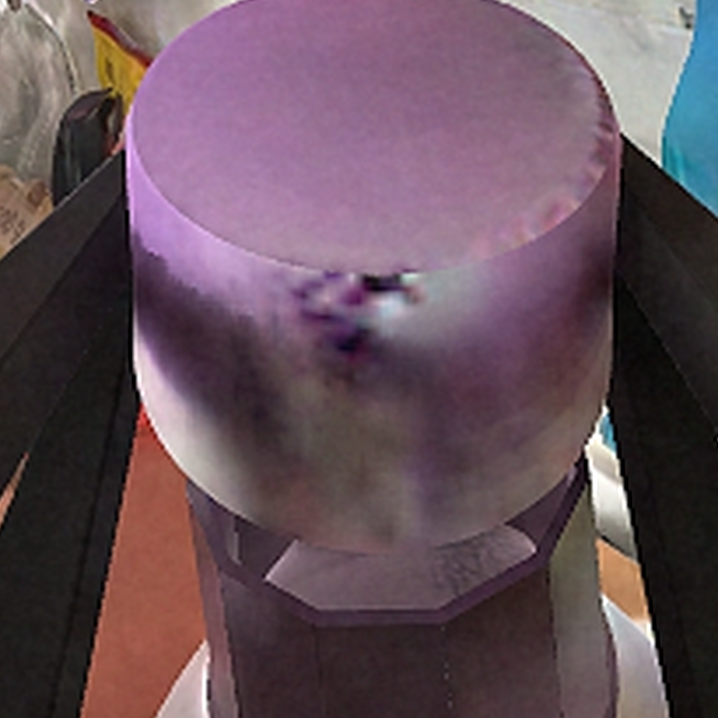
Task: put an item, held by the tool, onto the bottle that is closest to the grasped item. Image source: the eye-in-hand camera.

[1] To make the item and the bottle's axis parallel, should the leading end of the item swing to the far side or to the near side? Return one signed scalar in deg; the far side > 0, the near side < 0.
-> -13

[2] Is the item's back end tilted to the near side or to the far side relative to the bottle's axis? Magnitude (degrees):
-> Near side, 13 deg

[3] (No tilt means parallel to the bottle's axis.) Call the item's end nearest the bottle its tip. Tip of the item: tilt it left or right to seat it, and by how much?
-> Right by 5°

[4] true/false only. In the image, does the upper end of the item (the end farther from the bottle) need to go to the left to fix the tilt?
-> true
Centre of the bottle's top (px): [385, 439]
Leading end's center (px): [370, 311]
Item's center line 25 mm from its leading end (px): [370, 112]
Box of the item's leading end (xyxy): [134, 157, 610, 556]
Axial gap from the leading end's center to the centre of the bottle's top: 14.8 mm
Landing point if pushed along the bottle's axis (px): [384, 439]
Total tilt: 14 deg
